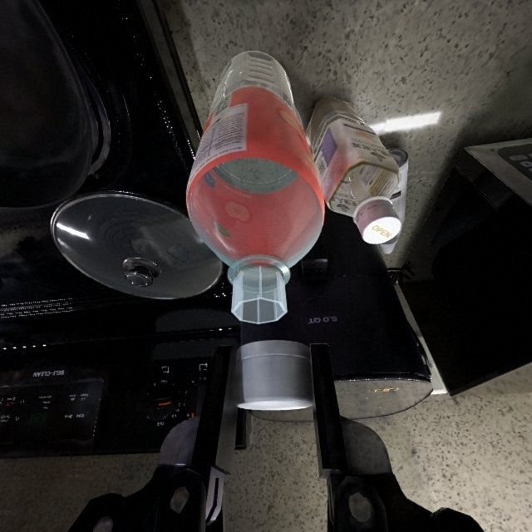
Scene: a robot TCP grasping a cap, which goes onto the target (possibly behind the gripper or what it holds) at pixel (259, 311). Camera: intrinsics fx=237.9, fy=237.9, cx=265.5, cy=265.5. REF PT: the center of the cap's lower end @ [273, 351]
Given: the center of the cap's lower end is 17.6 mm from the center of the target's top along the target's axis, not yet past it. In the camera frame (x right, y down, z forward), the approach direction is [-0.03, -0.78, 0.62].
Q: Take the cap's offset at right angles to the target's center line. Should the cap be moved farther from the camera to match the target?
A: No
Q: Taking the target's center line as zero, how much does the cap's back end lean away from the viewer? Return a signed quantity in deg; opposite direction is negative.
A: 2
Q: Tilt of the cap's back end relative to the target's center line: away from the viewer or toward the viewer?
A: Away
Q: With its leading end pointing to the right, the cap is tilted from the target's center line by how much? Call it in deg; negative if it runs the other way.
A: 1
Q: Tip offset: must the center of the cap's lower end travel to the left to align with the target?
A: Yes
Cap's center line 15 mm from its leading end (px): [274, 390]
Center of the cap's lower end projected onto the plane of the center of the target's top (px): [271, 314]
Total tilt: 3°
